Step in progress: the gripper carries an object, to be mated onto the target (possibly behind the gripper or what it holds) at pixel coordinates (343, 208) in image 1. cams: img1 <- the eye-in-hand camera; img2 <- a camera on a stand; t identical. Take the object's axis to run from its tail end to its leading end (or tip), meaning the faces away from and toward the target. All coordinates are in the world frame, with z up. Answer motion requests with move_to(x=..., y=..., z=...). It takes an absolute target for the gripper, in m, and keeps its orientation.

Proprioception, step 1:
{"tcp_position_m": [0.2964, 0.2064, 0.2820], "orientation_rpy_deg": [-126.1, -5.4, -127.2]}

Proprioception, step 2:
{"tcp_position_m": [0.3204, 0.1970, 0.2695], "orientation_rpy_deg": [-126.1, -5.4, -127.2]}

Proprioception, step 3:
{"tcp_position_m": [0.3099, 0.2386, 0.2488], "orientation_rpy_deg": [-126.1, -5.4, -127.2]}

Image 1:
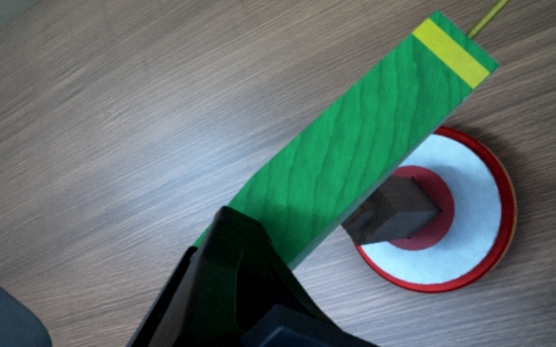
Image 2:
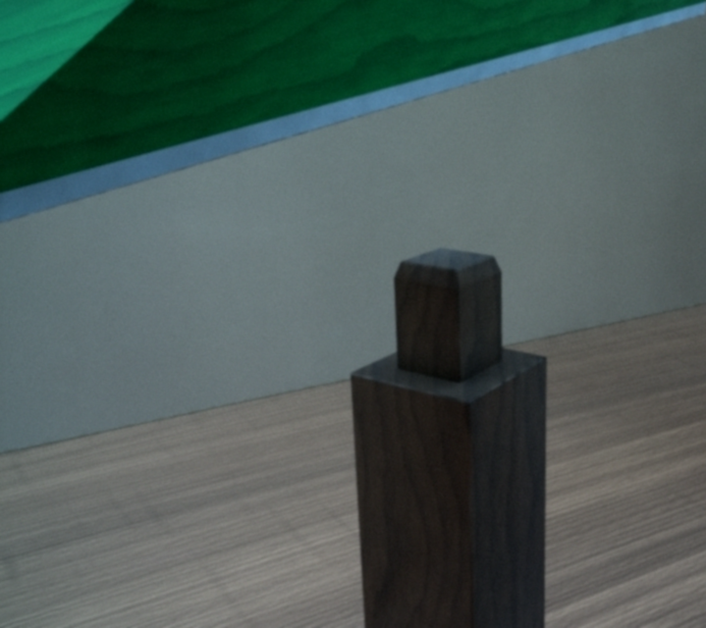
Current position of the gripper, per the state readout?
[0.3099, 0.2386, 0.2488]

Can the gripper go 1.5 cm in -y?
move_to(x=0.3099, y=0.2236, z=0.2488)
